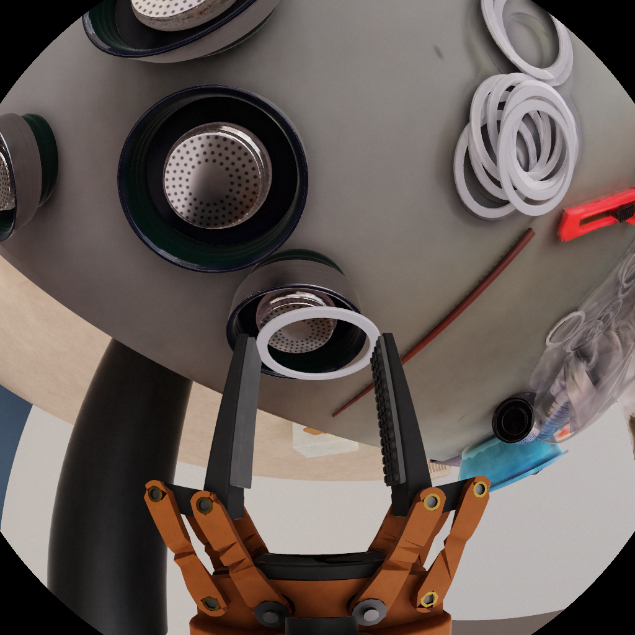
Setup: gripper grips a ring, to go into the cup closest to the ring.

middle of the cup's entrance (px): x=296, y=341
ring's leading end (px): x=318, y=348
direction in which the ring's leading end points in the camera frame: [-0.03, -0.76, 0.65]
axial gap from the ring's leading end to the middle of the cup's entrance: 4.2 mm
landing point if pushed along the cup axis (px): x=318, y=341

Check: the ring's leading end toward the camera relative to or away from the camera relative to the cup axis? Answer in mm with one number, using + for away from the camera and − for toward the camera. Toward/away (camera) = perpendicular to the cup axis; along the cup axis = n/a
0.4

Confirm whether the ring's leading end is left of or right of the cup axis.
right

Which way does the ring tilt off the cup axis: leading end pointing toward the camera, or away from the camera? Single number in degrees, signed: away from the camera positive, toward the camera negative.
-5

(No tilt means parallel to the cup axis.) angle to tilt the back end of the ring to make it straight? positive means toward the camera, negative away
+5°
